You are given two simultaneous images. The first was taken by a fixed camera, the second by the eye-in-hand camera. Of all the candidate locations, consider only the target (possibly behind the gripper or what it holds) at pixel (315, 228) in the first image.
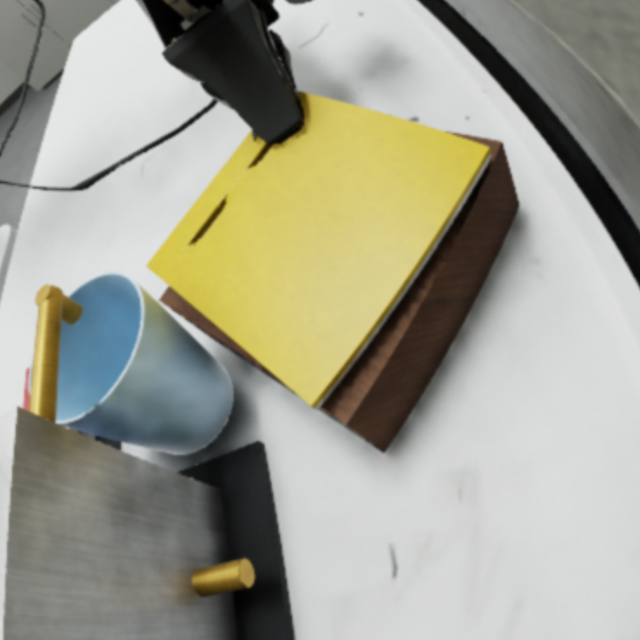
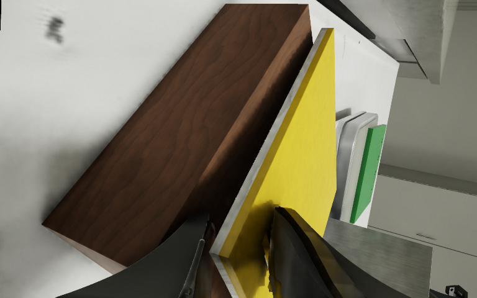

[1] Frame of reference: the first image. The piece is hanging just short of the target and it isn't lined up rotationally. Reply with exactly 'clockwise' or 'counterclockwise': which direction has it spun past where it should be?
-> clockwise
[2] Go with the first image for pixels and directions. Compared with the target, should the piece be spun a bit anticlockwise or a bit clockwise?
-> anticlockwise
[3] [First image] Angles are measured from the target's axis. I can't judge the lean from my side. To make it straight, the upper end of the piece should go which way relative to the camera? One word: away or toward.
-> away
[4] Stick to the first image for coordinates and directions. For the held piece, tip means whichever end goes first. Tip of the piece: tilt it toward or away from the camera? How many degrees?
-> Toward, 4°
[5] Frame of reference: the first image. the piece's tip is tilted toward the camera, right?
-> no
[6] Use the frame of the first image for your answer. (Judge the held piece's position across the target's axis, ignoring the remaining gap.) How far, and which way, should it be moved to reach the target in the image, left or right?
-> 0.9 mm right
